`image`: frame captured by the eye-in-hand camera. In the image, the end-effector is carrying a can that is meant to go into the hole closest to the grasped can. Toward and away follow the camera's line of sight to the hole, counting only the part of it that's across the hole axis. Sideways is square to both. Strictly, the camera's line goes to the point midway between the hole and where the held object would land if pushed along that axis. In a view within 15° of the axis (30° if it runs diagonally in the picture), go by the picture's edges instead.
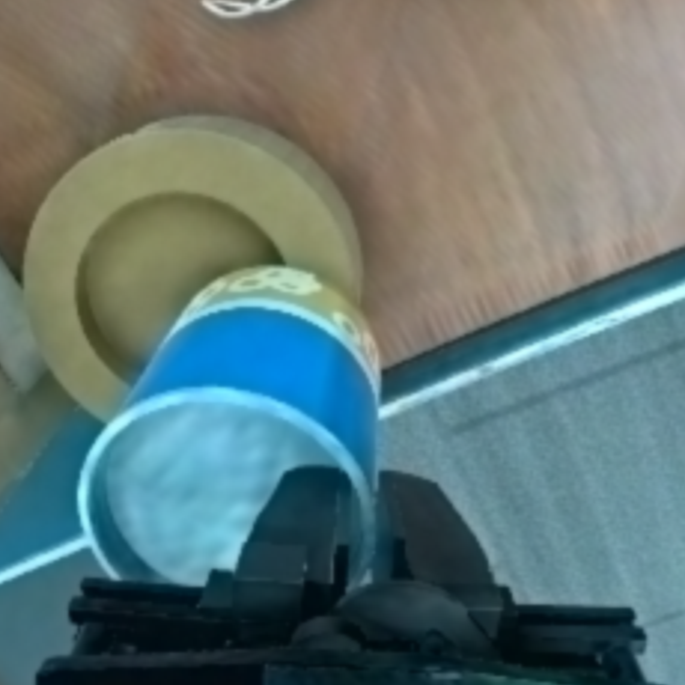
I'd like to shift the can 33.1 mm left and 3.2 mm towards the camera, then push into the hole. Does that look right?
Yes. It's already straight, so go ahead.
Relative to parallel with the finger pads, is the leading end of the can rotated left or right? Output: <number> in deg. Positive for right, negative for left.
+2
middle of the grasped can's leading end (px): (274, 366)
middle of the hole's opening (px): (181, 303)
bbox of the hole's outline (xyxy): [75, 191, 294, 404]
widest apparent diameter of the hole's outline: 225 px
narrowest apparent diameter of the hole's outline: 206 px
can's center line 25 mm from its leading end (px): (261, 406)
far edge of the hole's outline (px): (140, 391)
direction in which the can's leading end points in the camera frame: [0.02, -0.56, 0.83]
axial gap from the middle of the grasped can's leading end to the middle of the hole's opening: 2.7 mm
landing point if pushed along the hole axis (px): (276, 362)
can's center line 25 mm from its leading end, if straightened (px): (260, 407)
